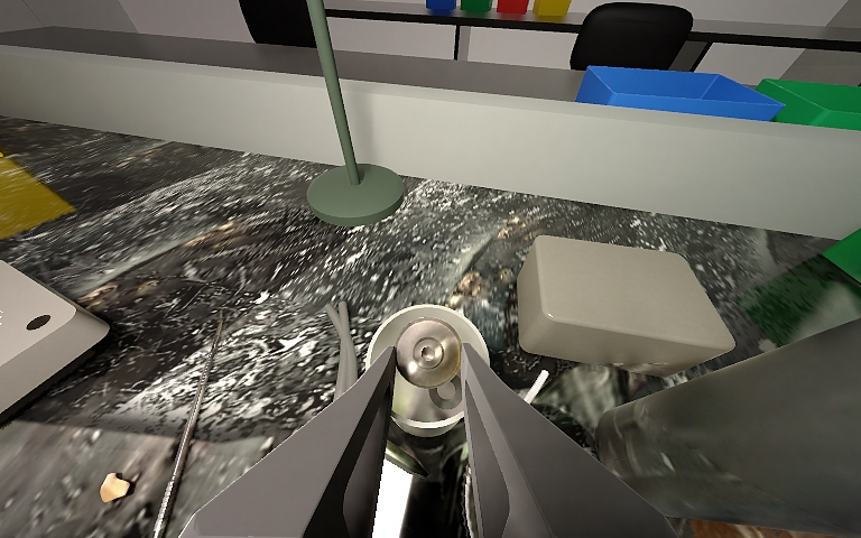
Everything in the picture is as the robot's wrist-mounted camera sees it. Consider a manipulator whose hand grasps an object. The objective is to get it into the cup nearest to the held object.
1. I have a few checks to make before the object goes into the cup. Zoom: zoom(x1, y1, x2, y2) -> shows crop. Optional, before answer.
zoom(330, 280, 550, 500)
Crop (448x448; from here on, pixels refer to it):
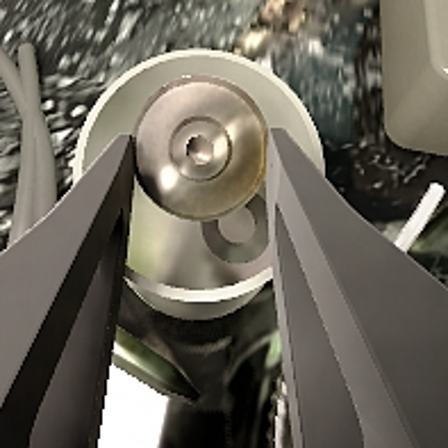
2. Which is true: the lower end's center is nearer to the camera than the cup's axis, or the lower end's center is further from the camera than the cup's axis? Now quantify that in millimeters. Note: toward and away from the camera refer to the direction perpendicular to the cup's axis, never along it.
Nearer, 0.5 mm
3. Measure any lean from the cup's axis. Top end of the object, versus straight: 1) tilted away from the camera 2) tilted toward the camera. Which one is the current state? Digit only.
2
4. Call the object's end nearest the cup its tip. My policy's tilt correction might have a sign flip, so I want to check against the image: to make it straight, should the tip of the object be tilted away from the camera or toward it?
The tip should be tilted toward the camera.
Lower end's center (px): (200, 143)
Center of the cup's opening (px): (199, 156)
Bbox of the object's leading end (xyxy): [132, 74, 267, 214]
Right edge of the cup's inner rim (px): (316, 161)
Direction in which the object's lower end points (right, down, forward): [0.00, 0.12, 0.99]
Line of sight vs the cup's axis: 21 degrees
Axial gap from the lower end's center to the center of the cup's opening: 8.8 mm
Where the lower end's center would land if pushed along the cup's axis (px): (199, 157)
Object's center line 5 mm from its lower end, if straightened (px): (200, 134)
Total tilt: 33 degrees
